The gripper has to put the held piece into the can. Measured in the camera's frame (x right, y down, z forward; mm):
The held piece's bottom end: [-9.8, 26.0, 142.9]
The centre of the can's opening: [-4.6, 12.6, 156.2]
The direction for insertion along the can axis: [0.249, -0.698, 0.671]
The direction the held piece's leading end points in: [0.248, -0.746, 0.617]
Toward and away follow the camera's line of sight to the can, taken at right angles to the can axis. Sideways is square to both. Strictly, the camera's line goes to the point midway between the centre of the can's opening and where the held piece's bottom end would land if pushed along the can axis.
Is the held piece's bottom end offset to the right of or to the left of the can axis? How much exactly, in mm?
0.3 mm left
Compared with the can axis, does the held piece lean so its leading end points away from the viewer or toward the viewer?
Toward
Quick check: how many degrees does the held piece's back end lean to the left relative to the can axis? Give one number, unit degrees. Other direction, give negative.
-1
